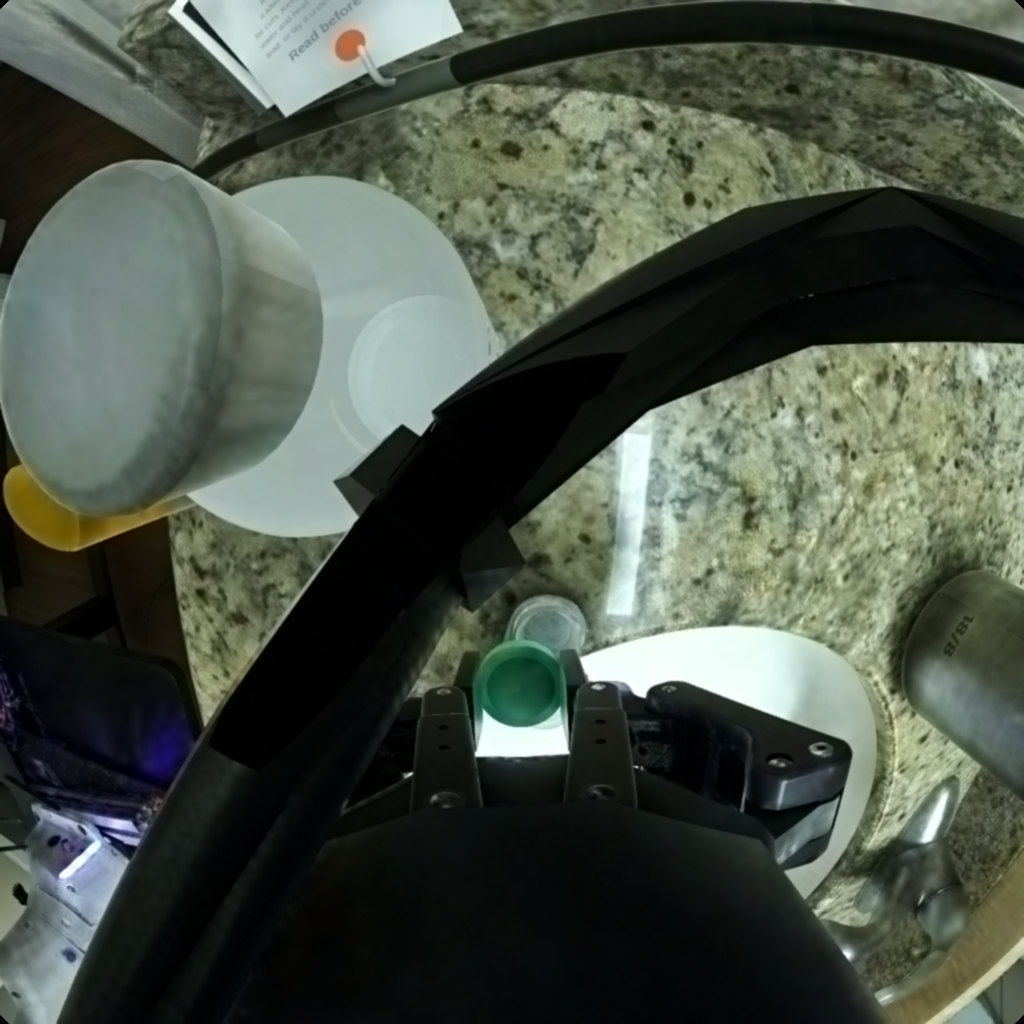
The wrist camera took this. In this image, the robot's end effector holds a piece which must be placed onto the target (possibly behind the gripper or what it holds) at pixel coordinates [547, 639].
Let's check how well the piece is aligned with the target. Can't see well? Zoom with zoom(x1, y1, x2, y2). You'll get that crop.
zoom(430, 580, 610, 760)
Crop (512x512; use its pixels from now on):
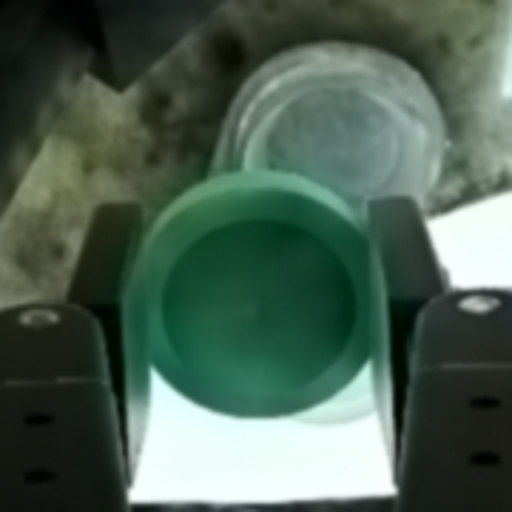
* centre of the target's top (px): (334, 169)
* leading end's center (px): (258, 283)
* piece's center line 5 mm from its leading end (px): (258, 297)
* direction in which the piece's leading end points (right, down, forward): [0.01, -0.02, 1.00]
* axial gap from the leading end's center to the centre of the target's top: 16 mm
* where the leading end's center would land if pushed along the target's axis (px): (258, 223)
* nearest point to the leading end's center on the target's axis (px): (340, 227)
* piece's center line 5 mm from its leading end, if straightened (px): (257, 304)
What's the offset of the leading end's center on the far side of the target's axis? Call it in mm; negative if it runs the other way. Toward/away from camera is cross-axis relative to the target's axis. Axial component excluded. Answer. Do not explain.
8
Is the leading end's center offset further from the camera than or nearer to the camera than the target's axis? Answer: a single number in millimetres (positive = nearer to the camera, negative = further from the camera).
-8
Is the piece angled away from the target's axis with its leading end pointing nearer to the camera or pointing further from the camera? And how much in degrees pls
further, 11.0°
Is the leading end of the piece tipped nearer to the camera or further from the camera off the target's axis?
further
